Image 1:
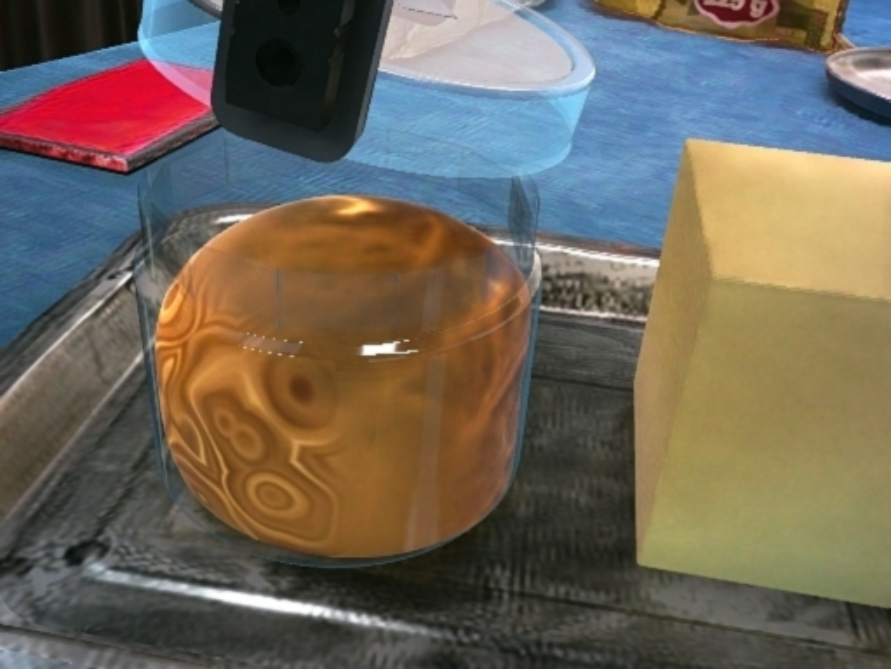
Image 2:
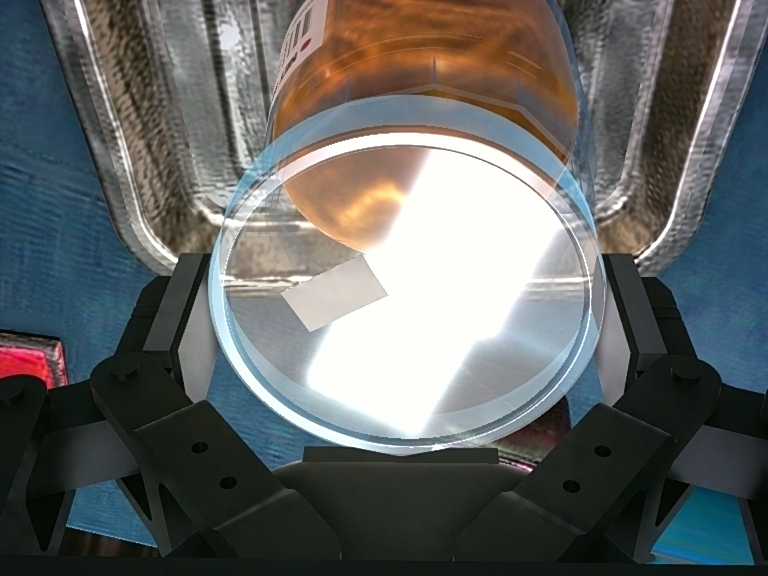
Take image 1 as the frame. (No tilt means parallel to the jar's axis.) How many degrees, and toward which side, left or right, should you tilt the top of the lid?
11.8 degrees, left
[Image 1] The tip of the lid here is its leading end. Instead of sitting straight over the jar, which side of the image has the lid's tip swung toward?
Left
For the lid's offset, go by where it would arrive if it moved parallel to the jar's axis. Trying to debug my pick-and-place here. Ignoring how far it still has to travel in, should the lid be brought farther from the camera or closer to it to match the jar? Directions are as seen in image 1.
Closer
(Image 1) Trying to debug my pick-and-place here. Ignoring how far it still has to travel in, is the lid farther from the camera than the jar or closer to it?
Farther
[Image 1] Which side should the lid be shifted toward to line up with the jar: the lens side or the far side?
the lens side
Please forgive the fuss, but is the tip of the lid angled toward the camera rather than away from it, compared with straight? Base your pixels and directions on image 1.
No
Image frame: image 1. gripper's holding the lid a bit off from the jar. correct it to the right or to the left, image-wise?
to the left
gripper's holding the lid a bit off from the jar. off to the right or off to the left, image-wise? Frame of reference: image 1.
to the right
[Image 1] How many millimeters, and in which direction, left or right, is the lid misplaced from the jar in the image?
4.4 mm, right
